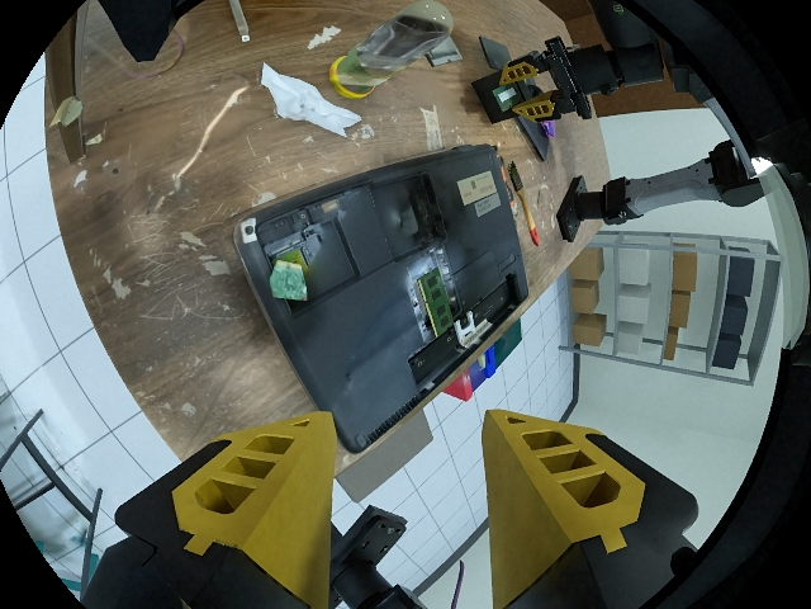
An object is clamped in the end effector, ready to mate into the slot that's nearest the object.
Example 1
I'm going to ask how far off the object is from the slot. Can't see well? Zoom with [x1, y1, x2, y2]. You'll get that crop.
[440, 30, 570, 160]
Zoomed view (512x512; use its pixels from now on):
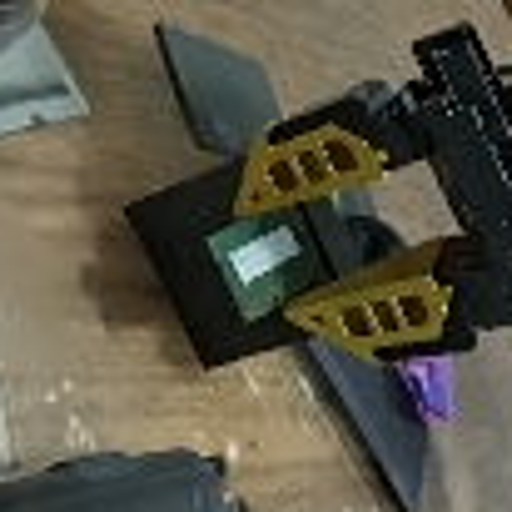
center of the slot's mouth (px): (303, 238)
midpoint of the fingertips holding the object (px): (262, 261)
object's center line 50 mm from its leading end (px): (249, 268)
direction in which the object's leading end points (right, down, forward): [0.62, -0.69, 0.37]
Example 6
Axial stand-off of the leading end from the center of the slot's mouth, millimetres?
Hard to tell at this size: about 0 to 15 mm. A closer look would settle it.
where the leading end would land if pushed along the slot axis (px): (307, 238)
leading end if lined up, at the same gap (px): (301, 239)
